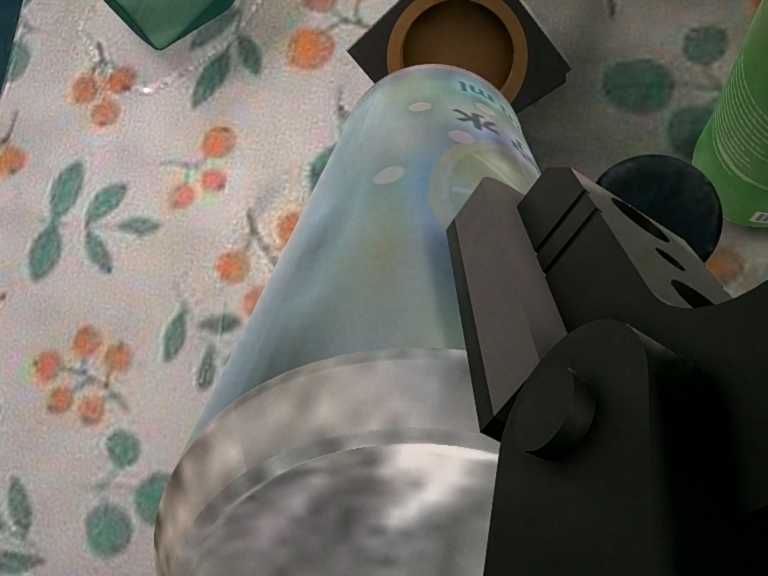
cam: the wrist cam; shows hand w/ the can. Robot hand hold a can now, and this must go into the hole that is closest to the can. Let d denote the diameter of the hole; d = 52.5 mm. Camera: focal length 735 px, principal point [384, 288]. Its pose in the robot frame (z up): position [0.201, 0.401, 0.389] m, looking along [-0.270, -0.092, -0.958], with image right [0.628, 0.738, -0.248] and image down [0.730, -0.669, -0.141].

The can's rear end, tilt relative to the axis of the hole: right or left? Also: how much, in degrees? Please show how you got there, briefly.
Leading end at [431, 158]
50 mm back along its center line: [429, 227]
If it were straight, that would be at [413, 227]
The difference has a component of 16.6 px right
At about 4.62 px/mm, that's 16.6 / 4.62 = 3.6 mm
Its rear end leans asin(3.6 / 50) = 4° that way, so its leading end points left
Answer: 4° right
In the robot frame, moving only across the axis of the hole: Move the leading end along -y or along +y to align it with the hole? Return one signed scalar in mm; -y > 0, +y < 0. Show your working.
Move right ≈ -0.5 mm, along [0.70, 0.70, -0.14]
Move down in the image ≈ 0.5 mm, along [0.52, -0.64, -0.57]
y: -0.5 × 0.7 + 0.5 × -0.64 = -0.7 mm
Answer: 0.7
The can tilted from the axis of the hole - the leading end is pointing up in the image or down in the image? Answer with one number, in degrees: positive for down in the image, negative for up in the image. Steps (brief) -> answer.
Leading end at [431, 158]
50 mm back along its center line: [429, 227]
If it were straight, that would be at [413, 227]
The difference has a component of 0.6 px up in the image
At about 4.28 px/mm, that's 0.6 / 4.28 = 0.1 mm
Its rear end leans asin(0.1 / 50) = 0° that way
Answer: 0
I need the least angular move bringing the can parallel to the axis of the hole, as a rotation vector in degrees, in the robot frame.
[2, -3, -2]
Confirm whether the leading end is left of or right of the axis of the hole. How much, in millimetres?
0.5 mm right
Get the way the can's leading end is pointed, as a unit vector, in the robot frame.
[-0.53, 0.27, -0.80]
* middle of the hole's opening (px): [456, 60]
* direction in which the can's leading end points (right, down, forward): [0.06, -0.46, 0.89]
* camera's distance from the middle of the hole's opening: 35.4 cm
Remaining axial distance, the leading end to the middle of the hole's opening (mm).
Can't tell exactly from nearly end-on: probably 128 to 164 mm. A side view would settle it.
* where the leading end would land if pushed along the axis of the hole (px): [457, 59]
